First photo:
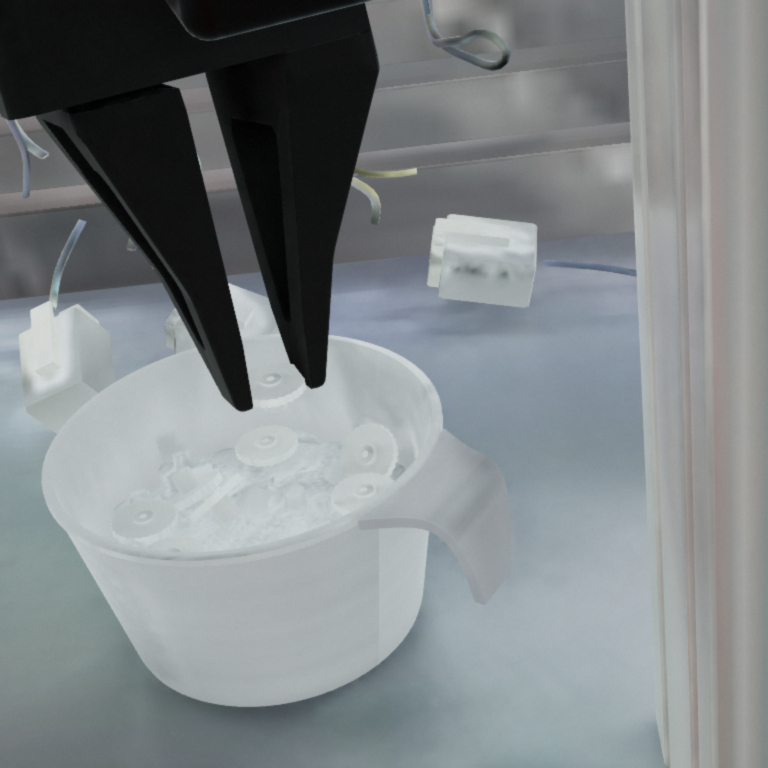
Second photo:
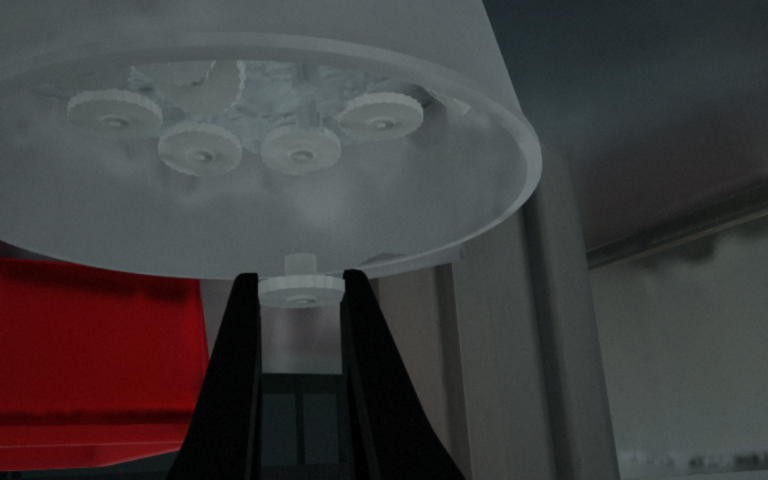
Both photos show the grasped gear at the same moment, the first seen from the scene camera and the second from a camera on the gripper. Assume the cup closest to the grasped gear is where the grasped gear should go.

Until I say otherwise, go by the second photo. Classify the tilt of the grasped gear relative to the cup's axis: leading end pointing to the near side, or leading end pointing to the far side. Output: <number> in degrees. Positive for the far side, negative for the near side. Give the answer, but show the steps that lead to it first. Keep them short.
If it were straight, the grasped gear would be seen about 73° from end-on
It's seen about 75° from end-on
Its back end leans 75 - 73 = 2° to the far side, so its leading end points to the near side
So: -2

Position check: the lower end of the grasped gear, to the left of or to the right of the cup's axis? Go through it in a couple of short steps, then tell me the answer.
Leading end at [300, 257], cup at [251, 205]
Gap along the axis ≈ 7.3 mm
Pushed straight in, it lands at [299, 216]
Its miss has a component of 47.4 px right
Scale that way ≈ 6.07 px/mm
Offset = 47.4 / 6.07 = 7.8 mm
So: right

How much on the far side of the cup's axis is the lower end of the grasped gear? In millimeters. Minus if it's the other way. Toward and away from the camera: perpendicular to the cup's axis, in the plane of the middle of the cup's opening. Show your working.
The second photo: leading end at [300, 257], cup at [251, 205]
The first photo: leading end at [275, 406], cup at [241, 432]
Let g be the gap along the axis, d the offset away from the second photo's camera, and s the offset to the right in the second photo
s ≈ 7.8 mm
In the second photo it looks 8.8 mm out along the axis: 0.94 g + 0.35 d - 0.01 s = 8.8
In the first photo it looks 4.1 mm out along the axis: 0.85 g - 0.51 d + 0.1 s = 4.1
Solving: g = 7.3 mm, d = 5.7 mm
So: 5.7
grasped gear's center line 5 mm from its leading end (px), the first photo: [272, 388]
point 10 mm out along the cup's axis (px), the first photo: [233, 396]
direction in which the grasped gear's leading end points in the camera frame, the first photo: [0.12, 0.84, 0.53]
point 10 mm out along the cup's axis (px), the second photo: [252, 264]
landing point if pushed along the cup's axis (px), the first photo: [281, 433]
